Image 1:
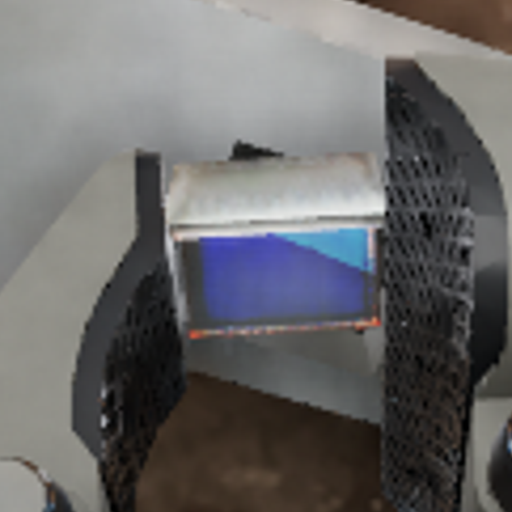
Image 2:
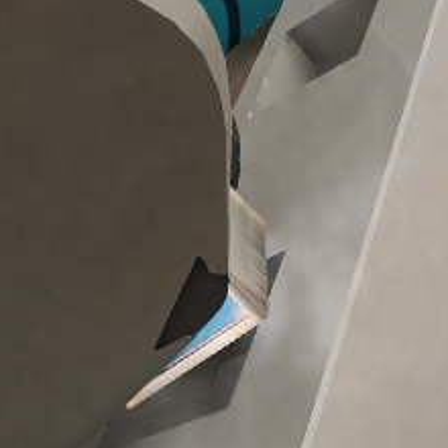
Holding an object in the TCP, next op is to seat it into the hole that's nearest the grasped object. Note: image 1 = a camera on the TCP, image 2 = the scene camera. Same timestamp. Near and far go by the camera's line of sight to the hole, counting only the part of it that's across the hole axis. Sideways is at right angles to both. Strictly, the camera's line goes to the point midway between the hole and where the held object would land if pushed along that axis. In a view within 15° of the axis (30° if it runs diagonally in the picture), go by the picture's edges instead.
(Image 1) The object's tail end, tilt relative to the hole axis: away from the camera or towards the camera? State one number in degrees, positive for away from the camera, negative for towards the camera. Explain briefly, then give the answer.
If it were straight, the object would be seen about 21° from end-on
It's seen about 19° from end-on
Its tail end leans 21 - 19 = 2° towards the camera, so its leading end points away from the camera
So: -2
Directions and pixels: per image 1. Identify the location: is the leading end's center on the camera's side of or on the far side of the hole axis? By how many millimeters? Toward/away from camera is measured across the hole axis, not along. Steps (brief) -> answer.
Image 1: leading end at [280, 244], hole at [307, 263]
Image 2: leading end at [199, 311], hole at [190, 352]
Let g be the gap along the axis, d the offset away from image 1's camera, and s the offset to the right in image 1
s ≈ -2.8 mm
In image 1 it looks -2.3 mm out along the axis: 0.38 g + 0.93 d + 0.02 s = -2.3
In image 2 it looks 2.4 mm out along the axis: 0.91 g + 0.18 d - 0.37 s = 2.4
Solving: g = 2.1 mm, d = -3.3 mm
So: 3.3 mm to the camera's side
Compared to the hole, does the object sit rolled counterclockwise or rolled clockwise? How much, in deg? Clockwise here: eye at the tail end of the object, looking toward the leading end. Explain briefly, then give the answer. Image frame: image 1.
Across its leading end, its midline runs from [183, 250] to [377, 238]
Matched to the hole, that would run from [187, 215] to [371, 273]
So it's rolled about 22° counterclockwise
So: 22° counterclockwise
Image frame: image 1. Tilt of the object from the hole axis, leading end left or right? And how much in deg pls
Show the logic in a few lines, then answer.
Leading end at [280, 244]
10 mm back along its center line: [280, 276]
If it were straight, that would be at [281, 280]
The difference has a component of 0.8 px left
At about 9.89 px/mm, that's 0.8 / 9.89 = 0.1 mm
Its tail end leans asin(0.1 / 10) = 1° that way, so its leading end points right
So: 1° right
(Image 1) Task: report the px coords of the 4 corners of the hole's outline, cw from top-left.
[236, 139], [442, 205], [372, 378], [175, 319]
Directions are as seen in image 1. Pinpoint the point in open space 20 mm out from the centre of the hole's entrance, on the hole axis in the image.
[315, 341]
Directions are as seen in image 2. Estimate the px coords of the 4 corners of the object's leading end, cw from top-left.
[142, 306], [264, 221], [268, 317], [128, 409]
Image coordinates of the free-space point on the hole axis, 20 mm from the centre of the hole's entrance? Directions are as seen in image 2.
[61, 238]
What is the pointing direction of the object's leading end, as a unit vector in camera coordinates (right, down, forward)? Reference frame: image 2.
[0.58, 0.64, 0.50]
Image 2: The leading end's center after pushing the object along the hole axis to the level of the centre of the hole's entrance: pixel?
[212, 322]
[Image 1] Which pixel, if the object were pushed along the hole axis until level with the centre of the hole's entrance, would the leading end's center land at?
[279, 237]
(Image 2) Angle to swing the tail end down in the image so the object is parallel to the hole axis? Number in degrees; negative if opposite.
3
